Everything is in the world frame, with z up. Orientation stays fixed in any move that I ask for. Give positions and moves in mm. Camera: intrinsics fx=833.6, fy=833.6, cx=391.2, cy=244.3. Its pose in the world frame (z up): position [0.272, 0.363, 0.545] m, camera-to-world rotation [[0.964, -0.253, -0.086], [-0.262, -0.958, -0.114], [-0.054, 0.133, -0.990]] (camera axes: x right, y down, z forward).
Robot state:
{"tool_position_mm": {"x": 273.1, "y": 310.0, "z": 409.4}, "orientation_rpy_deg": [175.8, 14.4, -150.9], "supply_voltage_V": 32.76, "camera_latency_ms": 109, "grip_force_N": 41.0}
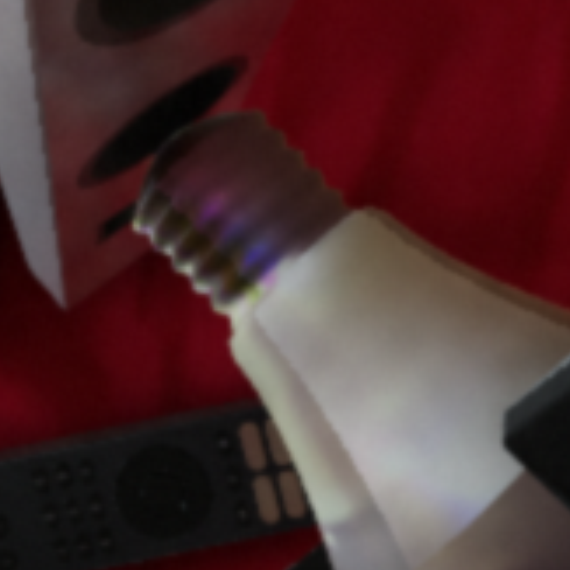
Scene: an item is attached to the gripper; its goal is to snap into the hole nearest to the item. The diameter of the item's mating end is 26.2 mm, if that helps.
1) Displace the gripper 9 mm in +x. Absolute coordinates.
{"x": 282.1, "y": 310.0, "z": 409.4}
